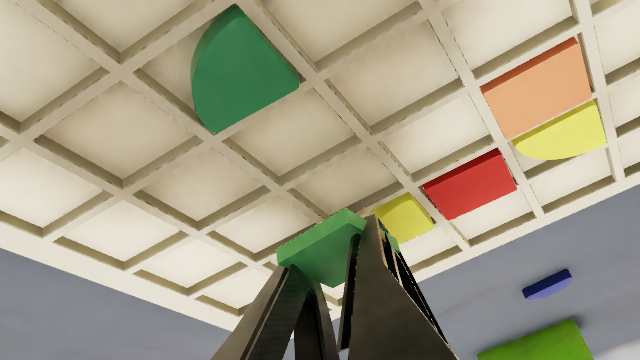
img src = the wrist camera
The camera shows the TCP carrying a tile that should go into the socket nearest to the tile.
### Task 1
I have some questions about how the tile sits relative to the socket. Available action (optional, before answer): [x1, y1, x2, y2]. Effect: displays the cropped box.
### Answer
[170, 110, 420, 360]
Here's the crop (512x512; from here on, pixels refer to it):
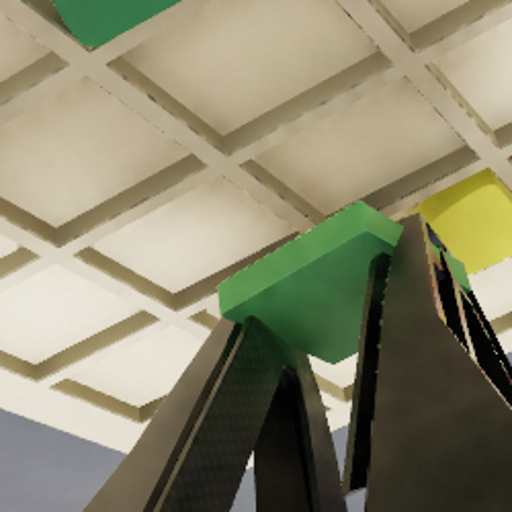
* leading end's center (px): (342, 273)
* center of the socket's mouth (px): (364, 162)
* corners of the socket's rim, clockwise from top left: (239, 165), (404, 76), (480, 159), (330, 234)
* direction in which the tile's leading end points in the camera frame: [-0.16, -0.78, 0.61]
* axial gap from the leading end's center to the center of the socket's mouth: 16 mm
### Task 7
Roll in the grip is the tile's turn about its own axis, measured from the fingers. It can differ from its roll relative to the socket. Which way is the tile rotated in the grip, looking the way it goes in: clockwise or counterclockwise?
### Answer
counterclockwise
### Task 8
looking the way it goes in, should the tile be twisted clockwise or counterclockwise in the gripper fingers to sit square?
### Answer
clockwise
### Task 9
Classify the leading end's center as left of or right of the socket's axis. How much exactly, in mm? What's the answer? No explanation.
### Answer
left, 7 mm
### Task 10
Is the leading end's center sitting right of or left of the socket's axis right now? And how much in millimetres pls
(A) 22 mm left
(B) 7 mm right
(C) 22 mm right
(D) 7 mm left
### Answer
D
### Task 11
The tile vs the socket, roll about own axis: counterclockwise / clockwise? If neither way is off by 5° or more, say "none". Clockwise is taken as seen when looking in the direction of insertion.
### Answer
counterclockwise
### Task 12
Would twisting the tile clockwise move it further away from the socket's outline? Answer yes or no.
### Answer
No
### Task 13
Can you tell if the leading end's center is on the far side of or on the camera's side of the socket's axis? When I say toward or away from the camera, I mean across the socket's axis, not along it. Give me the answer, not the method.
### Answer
far side
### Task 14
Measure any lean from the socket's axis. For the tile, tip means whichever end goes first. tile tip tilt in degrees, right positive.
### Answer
2.8
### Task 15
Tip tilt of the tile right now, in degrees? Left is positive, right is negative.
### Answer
-2.8°
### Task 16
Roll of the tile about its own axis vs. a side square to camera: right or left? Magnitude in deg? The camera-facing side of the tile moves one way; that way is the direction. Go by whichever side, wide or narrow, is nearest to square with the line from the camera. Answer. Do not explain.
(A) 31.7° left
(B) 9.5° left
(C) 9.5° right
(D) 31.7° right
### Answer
A
